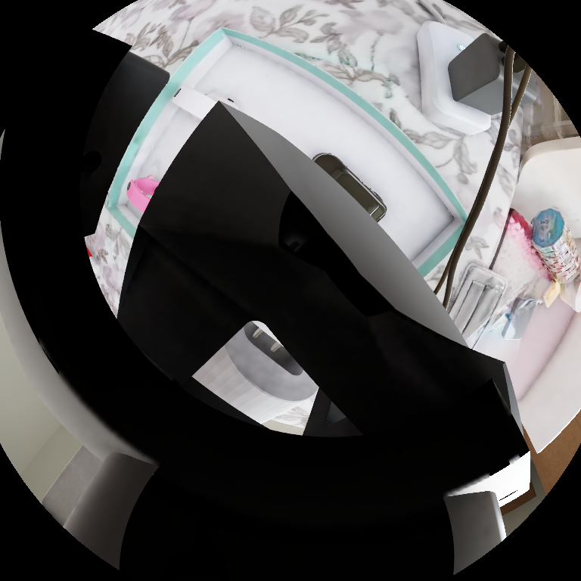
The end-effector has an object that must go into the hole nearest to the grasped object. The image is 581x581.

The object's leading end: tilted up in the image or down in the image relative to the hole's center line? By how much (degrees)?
0 deg
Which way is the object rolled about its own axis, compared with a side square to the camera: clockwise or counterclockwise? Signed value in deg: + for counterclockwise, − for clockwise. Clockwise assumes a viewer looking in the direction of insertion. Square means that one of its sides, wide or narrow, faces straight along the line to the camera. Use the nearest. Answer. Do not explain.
17
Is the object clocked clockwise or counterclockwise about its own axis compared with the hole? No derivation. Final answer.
counterclockwise
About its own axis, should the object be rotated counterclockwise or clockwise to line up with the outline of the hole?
clockwise
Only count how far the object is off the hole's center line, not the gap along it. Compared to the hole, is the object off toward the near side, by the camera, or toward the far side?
Toward the near side, 14.8 mm.
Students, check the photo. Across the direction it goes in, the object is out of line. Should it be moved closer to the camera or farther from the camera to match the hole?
Farther
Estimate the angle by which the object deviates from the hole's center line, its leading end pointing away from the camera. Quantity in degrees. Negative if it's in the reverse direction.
-1
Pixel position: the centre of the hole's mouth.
(277, 342)
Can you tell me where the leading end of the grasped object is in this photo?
(262, 343)
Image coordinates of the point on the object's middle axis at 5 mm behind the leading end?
(268, 338)
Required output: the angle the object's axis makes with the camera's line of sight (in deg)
53
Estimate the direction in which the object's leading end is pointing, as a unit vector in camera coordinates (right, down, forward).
[-0.66, 0.65, 0.38]
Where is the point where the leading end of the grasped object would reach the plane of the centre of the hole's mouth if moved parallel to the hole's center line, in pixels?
(259, 345)
